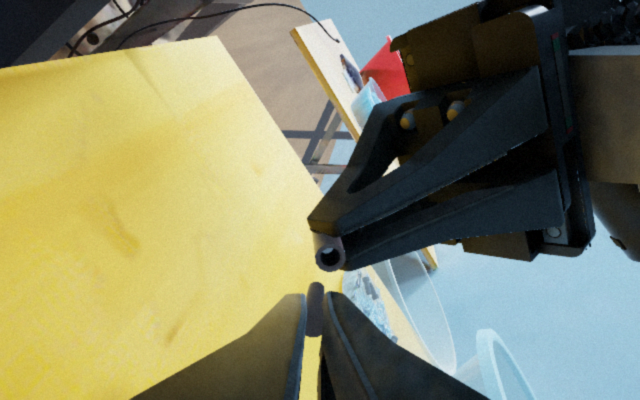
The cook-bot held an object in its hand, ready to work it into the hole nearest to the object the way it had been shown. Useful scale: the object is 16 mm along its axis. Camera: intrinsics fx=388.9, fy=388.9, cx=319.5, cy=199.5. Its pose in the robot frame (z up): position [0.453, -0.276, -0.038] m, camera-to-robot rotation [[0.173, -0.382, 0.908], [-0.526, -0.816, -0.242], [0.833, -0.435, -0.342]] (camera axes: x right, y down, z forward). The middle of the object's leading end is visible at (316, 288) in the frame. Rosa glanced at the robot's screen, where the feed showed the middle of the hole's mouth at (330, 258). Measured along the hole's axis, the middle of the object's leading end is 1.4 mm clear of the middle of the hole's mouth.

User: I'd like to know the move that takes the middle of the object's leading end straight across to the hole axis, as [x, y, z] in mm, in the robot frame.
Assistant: [2.0, 5.1, 7.6]
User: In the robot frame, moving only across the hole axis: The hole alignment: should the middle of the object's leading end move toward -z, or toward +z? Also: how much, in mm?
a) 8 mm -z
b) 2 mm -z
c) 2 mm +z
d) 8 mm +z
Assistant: d
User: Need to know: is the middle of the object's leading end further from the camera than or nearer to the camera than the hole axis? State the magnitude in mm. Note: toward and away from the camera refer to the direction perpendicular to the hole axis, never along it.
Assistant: 8 mm further
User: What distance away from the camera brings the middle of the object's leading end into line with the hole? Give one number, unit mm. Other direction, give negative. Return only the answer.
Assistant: -8
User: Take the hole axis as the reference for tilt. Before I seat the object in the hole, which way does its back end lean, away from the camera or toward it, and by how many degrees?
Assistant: Away from the camera, by 5 degrees.
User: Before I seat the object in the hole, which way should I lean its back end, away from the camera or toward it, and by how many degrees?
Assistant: Toward the camera, by 5 degrees.
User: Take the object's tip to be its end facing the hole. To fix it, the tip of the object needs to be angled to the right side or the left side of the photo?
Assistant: It needs to be angled to the left side.
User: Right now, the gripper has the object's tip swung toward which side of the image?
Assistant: Right
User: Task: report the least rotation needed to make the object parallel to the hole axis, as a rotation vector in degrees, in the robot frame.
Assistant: [0, 7, -2]
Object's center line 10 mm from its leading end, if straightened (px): (317, 307)
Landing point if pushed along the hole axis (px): (316, 286)
